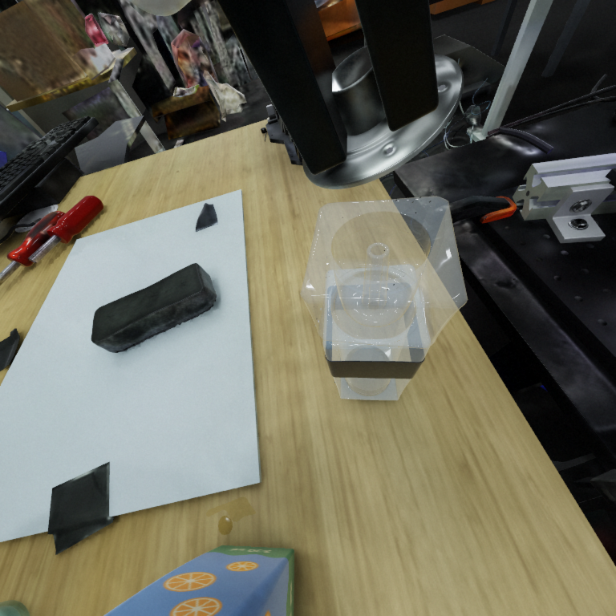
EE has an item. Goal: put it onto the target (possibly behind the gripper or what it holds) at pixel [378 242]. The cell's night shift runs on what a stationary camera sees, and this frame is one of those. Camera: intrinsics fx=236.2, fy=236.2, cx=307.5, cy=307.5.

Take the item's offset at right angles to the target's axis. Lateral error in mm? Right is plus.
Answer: -3.6 mm
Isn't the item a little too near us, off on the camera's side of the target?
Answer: Yes
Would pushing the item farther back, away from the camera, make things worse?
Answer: No
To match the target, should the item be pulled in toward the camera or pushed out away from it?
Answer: Pushed out
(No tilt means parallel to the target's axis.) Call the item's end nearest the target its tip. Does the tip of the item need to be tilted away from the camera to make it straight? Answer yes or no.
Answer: no
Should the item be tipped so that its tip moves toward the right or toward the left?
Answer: Its tip should move toward the left.
